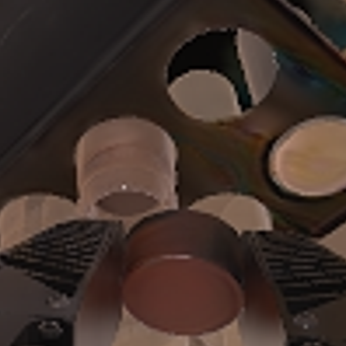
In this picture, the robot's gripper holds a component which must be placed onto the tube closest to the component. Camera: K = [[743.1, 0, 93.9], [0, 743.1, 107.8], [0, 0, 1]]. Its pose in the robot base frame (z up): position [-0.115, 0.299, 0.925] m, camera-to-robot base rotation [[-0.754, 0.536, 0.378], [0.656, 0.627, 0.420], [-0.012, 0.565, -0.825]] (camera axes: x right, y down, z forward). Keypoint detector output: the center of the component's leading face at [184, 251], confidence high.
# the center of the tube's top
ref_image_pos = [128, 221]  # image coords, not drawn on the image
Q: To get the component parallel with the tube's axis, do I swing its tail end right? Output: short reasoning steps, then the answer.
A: Leading end at [184, 251]
10 mm back along its center line: [182, 283]
If it were straight, that would be at [187, 281]
The difference has a component of 5.5 px left
At about 4.16 px/mm, that's 5.5 / 4.16 = 1.3 mm
Its tail end leans asin(1.3 / 10) = 7° that way, so its leading end points right
=> yes

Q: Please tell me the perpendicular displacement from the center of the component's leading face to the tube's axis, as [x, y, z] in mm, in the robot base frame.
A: [12.9, -5.9, 0.0]

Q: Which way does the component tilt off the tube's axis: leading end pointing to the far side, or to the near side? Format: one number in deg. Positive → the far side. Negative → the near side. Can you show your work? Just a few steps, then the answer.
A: Leading end at [184, 251]
10 mm back along its center line: [182, 283]
If it were straight, that would be at [187, 281]
The difference has a component of 1.0 px to the far side
At about 2.86 px/mm, that's 1.0 / 2.86 = 0.3 mm
Its tail end leans asin(0.3 / 10) = 2° that way, so its leading end points to the near side
=> -2

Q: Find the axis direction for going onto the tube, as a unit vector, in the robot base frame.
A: [0.00, 0.00, -1.00]

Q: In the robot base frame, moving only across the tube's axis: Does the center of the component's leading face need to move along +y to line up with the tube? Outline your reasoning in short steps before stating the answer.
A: Move right ≈ -14.0 mm, along [-0.82, 0.57, 0.00]
Move to the far side ≈ 2.6 mm, along [0.57, 0.82, 0.00]
y: -14.0 × 0.57 + 2.6 × 0.82 = -5.8 mm
=> no

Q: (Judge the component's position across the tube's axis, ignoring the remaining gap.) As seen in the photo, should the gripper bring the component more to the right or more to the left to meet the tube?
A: It should bring it more to the left.

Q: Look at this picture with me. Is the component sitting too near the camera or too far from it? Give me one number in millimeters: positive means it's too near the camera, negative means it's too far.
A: +2.6 mm

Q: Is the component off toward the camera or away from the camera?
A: toward the camera

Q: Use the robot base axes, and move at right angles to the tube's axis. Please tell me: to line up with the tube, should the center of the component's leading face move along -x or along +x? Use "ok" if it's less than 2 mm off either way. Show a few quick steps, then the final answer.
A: Move right ≈ -14.0 mm, along [-0.82, 0.57, 0.00]
Move to the far side ≈ 2.6 mm, along [0.57, 0.82, 0.00]
x: -14.0 × -0.82 + 2.6 × 0.57 = 13.0 mm
=> +x

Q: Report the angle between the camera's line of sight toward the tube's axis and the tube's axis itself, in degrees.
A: 43

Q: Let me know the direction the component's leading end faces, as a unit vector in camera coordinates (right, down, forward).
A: [0.14, -0.60, 0.79]

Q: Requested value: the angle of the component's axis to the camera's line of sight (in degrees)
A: 48

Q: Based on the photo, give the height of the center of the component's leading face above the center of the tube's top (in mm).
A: 15.1

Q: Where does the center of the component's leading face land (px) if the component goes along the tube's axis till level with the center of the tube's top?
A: [179, 211]
